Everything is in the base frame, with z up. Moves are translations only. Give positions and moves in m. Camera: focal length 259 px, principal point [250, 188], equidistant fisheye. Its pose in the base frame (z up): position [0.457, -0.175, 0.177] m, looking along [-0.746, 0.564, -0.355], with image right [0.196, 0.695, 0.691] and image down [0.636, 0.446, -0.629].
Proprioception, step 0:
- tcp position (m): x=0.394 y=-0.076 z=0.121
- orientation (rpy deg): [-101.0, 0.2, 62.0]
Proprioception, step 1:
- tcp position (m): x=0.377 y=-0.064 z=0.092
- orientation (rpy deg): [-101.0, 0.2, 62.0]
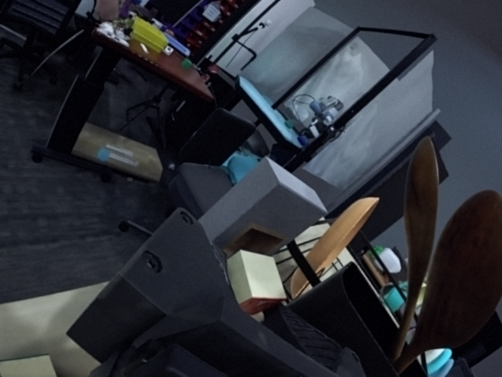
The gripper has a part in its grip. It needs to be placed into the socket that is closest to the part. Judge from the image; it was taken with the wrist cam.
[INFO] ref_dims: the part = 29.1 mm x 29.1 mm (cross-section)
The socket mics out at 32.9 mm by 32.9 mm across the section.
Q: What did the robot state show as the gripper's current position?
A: x=0.377 y=-0.064 z=0.092
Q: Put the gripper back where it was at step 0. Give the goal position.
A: x=0.394 y=-0.076 z=0.121
